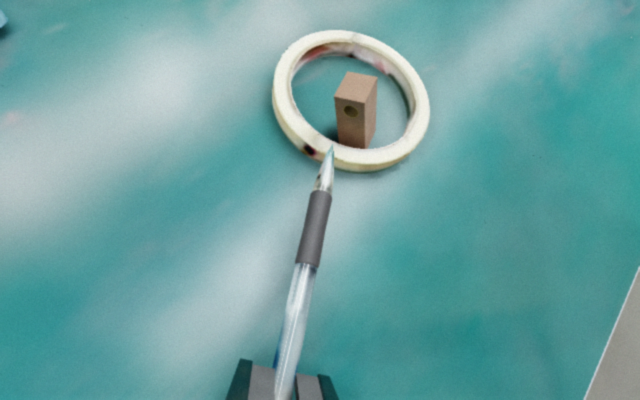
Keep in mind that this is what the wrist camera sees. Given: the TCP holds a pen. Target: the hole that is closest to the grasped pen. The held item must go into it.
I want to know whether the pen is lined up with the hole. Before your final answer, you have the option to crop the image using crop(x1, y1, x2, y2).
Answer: crop(270, 70, 420, 220)
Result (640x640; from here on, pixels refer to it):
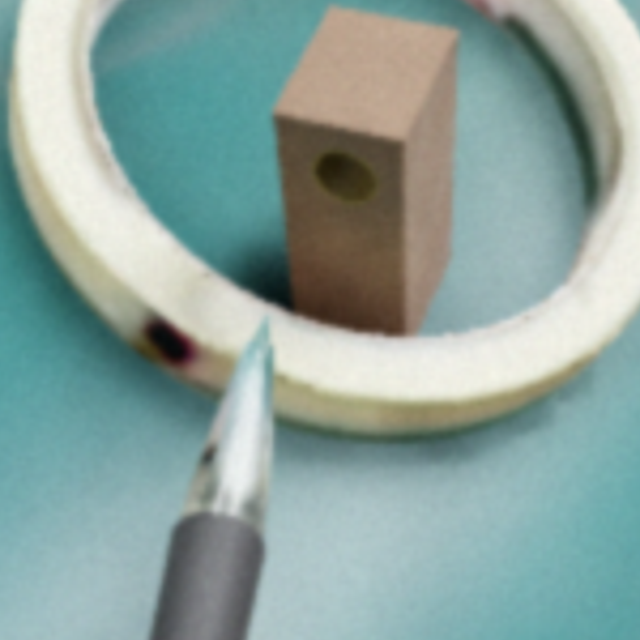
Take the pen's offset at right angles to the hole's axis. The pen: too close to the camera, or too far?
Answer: Too close
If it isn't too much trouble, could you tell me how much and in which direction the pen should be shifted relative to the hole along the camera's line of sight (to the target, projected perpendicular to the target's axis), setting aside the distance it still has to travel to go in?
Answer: 2.5 mm away from the camera
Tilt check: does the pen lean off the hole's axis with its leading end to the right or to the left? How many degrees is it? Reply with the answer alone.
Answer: 13 degrees left
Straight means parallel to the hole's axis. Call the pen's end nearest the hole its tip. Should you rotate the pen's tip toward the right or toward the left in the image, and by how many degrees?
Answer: Toward the right, 13°
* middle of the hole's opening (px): (344, 177)
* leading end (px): (266, 317)
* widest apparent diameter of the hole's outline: 65 px
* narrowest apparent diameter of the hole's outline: 44 px
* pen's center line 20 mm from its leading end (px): (231, 479)
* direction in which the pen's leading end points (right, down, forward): [0.19, -0.89, 0.42]
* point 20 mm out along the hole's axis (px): (279, 306)
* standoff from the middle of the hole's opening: 23.8 mm
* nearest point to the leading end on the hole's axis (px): (265, 332)
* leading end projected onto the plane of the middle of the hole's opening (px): (346, 161)
